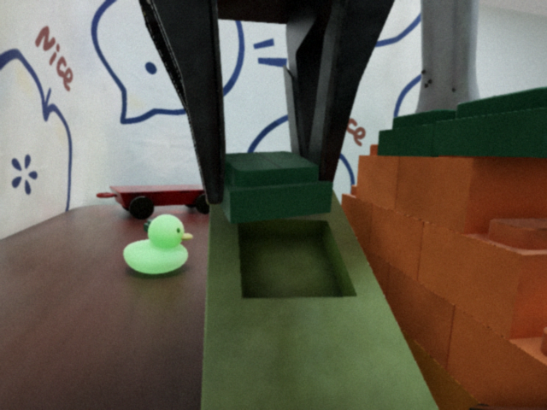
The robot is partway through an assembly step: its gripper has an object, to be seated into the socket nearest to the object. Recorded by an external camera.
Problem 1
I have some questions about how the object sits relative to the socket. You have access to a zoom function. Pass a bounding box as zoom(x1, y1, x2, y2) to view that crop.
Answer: zoom(100, 100, 390, 390)
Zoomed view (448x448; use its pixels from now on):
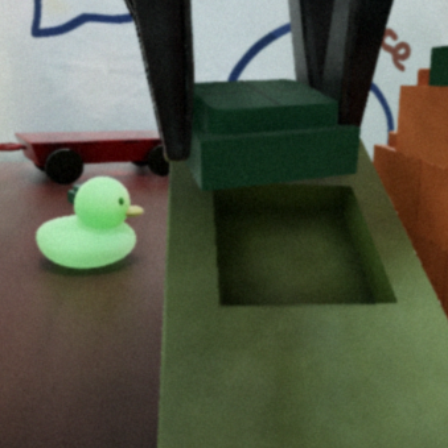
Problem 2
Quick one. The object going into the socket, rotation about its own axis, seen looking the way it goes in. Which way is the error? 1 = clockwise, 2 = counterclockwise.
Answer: 2
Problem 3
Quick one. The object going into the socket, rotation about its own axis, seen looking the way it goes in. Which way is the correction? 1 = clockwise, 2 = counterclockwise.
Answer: 1
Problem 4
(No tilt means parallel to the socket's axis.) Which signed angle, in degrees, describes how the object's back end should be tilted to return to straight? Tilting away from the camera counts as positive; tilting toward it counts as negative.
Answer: -16°
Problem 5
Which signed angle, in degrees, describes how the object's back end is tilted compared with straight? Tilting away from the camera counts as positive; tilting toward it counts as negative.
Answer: +16°
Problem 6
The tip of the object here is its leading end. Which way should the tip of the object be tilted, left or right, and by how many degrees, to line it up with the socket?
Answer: Left, 10 degrees
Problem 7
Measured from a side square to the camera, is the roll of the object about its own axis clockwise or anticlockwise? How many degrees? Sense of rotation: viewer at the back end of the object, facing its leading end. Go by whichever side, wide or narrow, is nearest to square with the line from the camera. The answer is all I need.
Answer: Anticlockwise, 19°
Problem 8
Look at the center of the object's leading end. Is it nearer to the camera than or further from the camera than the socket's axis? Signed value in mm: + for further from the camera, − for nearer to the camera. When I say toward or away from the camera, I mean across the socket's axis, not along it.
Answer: 9.5
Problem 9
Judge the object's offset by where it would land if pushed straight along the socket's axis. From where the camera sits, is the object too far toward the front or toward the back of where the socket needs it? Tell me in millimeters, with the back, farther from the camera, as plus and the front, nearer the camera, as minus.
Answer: +9.5 mm
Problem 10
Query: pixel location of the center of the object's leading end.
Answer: (257, 155)
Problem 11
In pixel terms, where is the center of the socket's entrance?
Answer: (296, 236)
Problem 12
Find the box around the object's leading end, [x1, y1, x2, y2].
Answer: [172, 130, 357, 191]
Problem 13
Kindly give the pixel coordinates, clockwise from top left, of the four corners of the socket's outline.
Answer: (211, 181), (351, 186), (398, 303), (219, 306)
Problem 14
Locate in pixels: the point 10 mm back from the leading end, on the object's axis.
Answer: (258, 110)
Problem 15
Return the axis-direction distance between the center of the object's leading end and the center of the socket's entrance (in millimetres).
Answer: 11.7 mm
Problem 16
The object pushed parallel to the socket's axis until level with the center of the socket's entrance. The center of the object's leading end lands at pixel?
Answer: (249, 195)
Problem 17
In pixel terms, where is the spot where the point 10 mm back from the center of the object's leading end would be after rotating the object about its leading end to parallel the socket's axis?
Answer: (264, 116)
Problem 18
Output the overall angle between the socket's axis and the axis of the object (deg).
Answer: 19°
